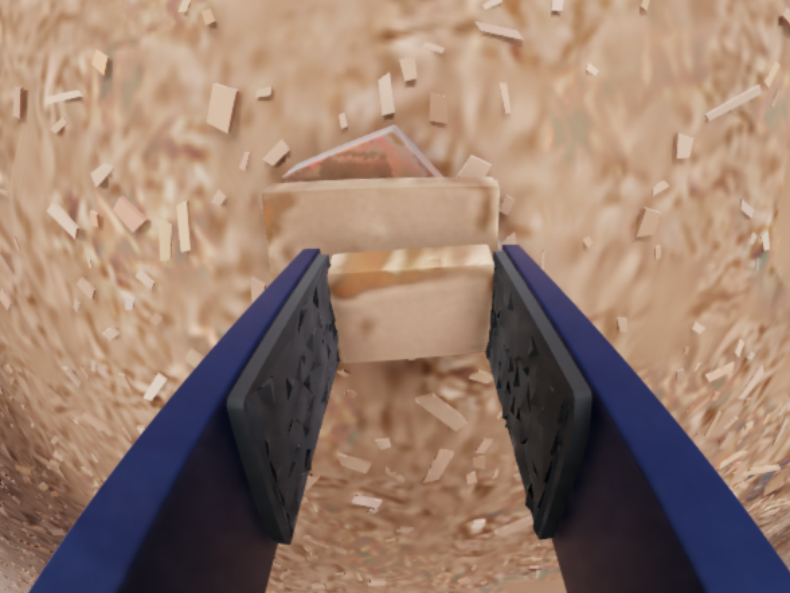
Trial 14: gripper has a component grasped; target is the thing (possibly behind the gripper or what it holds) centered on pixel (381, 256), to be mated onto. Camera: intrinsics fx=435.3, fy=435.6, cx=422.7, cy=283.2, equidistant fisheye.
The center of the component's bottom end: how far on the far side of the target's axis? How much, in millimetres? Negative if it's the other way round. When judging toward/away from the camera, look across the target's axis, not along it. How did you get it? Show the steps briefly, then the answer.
Leading end at [412, 296], target at [381, 256]
Gap along the axis ≈ 8.3 mm
Pushed straight on, it lands at [412, 279]
Its miss has a component of 20.4 px farther from the camera
Scale that way ≈ 3.86 px/mm
Offset = 20.4 / 3.86 = 5.3 mm
Answer: 5.3
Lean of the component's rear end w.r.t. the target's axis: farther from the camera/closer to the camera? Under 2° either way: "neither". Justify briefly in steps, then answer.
Leading end at [412, 296]
10 mm back along its center line: [412, 324]
If it were straight, that would be at [412, 320]
The difference has a component of 3.6 px farther from the camera
At about 4.21 px/mm, that's 3.6 / 4.21 = 0.9 mm
Its rear end leans asin(0.9 / 10) = 5° that way, so its leading end points closer to the camera
Answer: farther
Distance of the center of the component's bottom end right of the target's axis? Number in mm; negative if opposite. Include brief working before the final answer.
Leading end at [412, 296], target at [381, 256]
Gap along the axis ≈ 8.3 mm
Pushed straight on, it lands at [412, 279]
Its miss has a component of 33.3 px right
Scale that way ≈ 4.27 px/mm
Offset = 33.3 / 4.27 = 7.8 mm
Answer: 7.8
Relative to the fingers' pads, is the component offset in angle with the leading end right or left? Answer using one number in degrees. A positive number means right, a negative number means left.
0
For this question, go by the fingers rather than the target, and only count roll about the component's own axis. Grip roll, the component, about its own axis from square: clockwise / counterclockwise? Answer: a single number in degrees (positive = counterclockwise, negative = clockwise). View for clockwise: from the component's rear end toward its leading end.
3
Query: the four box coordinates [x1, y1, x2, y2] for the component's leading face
[329, 243, 488, 341]
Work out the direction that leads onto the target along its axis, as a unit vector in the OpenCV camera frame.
[-0.02, -0.46, 0.89]
